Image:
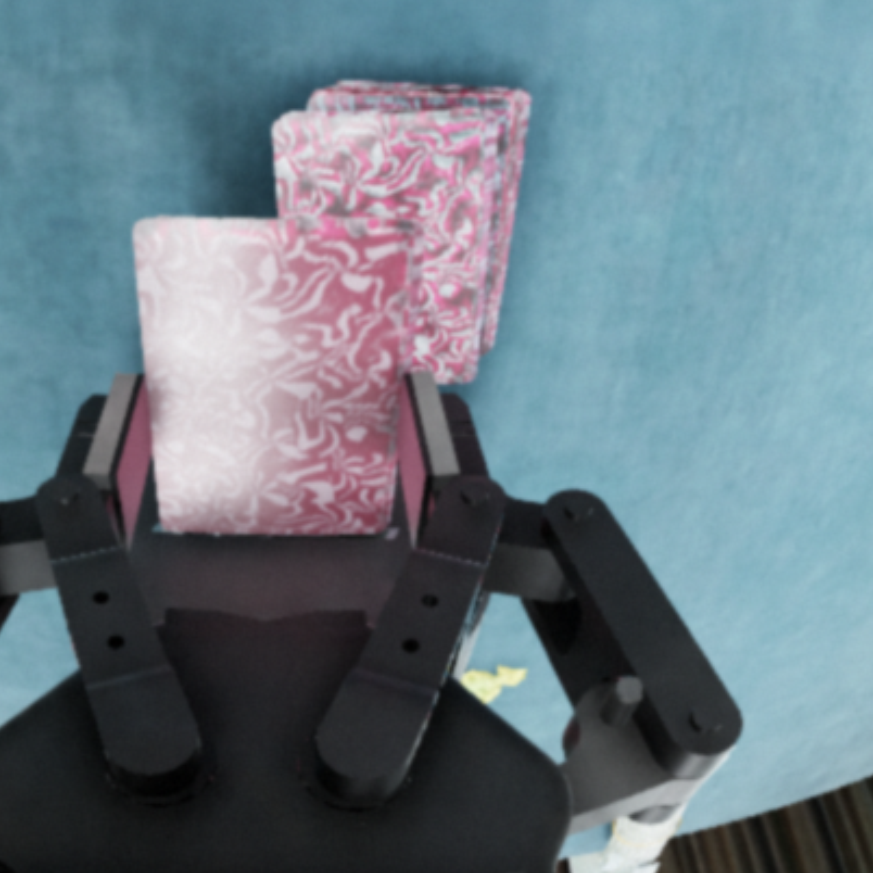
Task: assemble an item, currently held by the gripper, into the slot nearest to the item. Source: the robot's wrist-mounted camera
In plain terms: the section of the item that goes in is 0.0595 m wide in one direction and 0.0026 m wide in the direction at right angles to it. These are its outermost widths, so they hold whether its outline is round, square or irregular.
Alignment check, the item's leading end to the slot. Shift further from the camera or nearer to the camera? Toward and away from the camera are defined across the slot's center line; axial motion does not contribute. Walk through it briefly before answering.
Leading end at (275,534), slot at (275,532)
Gap along the axis ≈ 3.3 mm
Pushed straight in, it lands at (275,542)
Its miss has a component of 9.6 px nearer to the camera
Scale that way ≈ 2.73 px/mm
Offset = 9.6 / 2.73 = 3.5 mm
Answer: Further
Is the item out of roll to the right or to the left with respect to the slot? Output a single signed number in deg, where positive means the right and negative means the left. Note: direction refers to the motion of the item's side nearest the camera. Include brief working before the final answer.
Across its leading end, its midline runs from (168,529) to (383,533)
Matched to the slot, that would run from (168,528) to (383,535)
So it's rolled about 1° to the right
Answer: 1
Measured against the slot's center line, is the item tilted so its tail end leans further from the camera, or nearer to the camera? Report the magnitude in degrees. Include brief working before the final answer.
Leading end at (275,534)
50 mm back along its center line: (279,381)
If it were straight, that would be at (280,385)
The difference has a component of 3.7 px further from the camera
At about 2.66 px/mm, that's 3.7 / 2.66 = 1.4 mm
Its tail end leans asin(1.4 / 50) = 2° that way, so its leading end points nearer to the camera
Answer: 2° further
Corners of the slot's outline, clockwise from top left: (163,522), (389,529), (390,538), (161,531)
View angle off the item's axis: 44°
